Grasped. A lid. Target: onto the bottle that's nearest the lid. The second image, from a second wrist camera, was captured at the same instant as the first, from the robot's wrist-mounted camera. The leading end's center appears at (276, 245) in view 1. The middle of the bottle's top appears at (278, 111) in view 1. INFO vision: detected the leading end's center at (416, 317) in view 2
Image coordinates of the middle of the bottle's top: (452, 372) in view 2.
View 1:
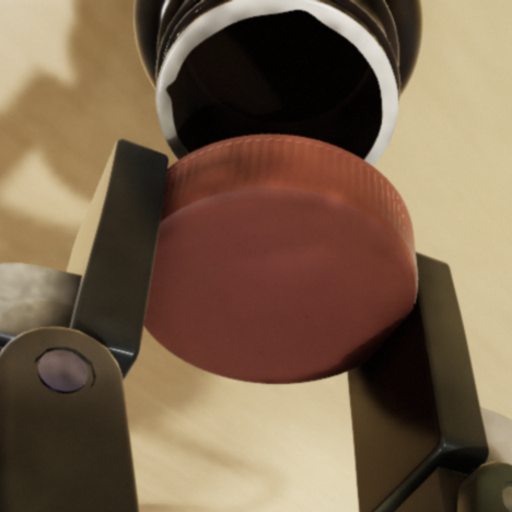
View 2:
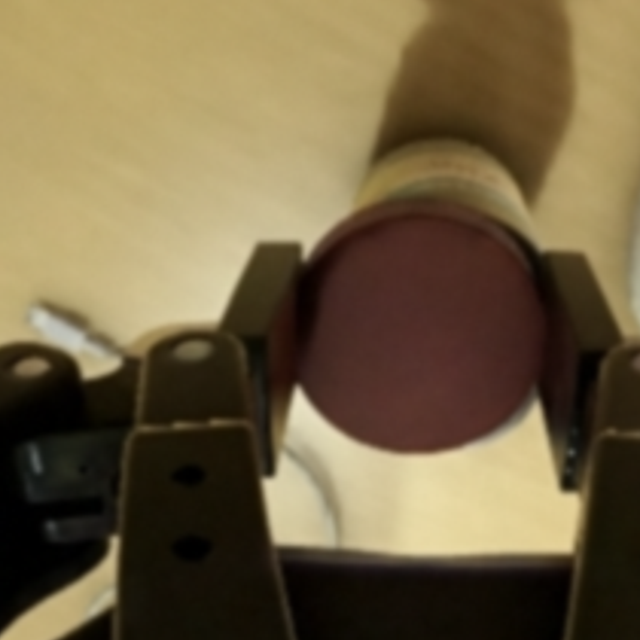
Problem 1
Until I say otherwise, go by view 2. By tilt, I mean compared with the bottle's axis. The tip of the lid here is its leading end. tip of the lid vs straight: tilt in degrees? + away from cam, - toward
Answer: +3°
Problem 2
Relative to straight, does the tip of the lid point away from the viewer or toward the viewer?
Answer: away
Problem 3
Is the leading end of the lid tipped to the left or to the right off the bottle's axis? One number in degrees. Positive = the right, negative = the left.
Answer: 0
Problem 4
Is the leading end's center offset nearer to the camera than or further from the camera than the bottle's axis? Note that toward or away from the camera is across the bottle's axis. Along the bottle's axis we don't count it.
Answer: nearer
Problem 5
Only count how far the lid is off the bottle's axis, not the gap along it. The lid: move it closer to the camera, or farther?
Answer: Farther
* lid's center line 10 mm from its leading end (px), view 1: (273, 294)
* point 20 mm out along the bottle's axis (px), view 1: (275, 196)
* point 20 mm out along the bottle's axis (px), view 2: (458, 432)
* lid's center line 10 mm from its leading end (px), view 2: (416, 342)
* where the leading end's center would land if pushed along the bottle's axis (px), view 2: (415, 294)
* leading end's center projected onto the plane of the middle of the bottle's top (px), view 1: (277, 205)
